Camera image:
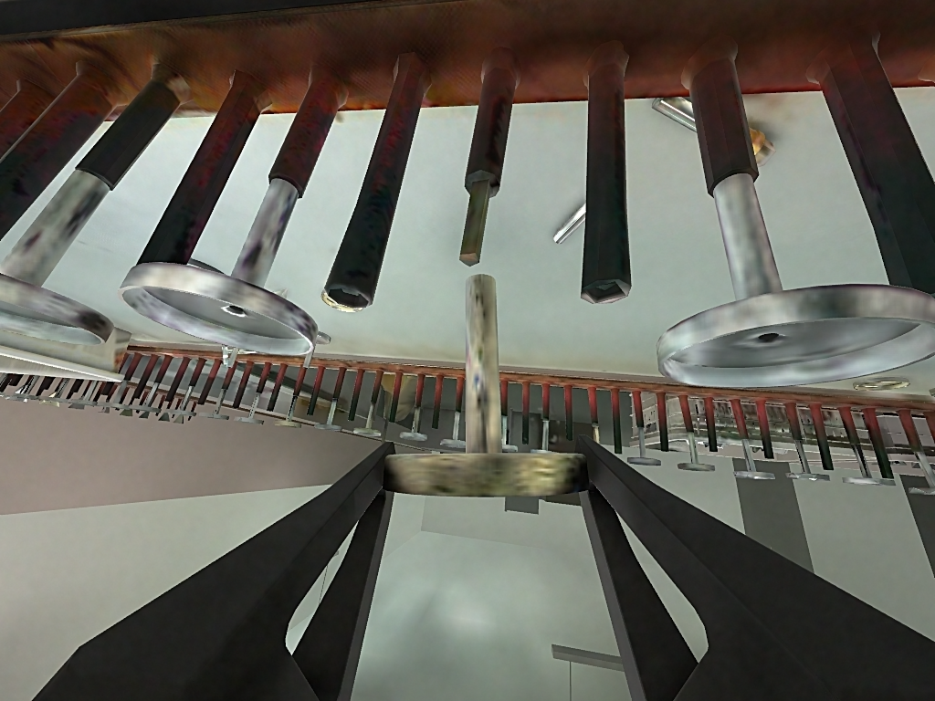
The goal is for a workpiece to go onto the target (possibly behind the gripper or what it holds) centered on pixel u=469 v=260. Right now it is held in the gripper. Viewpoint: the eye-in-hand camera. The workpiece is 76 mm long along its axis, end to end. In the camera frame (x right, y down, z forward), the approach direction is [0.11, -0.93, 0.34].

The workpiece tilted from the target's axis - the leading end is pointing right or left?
left
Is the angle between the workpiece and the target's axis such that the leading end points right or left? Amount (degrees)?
left, 6 degrees
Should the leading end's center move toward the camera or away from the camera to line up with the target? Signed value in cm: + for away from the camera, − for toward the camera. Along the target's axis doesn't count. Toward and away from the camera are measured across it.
-0.44
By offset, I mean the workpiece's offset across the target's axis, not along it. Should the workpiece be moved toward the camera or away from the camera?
toward the camera
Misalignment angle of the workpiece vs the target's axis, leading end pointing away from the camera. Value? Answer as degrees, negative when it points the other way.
-1
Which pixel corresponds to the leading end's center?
(480, 282)
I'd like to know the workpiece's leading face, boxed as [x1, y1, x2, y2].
[465, 274, 495, 290]
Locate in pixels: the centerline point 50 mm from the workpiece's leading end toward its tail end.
(482, 405)
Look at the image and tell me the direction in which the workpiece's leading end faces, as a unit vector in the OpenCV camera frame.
[0.00, -0.95, 0.33]
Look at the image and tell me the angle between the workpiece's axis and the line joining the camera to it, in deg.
59 degrees
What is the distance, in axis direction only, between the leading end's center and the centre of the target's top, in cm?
0.67 cm
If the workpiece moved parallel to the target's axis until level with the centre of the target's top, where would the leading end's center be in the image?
(481, 268)
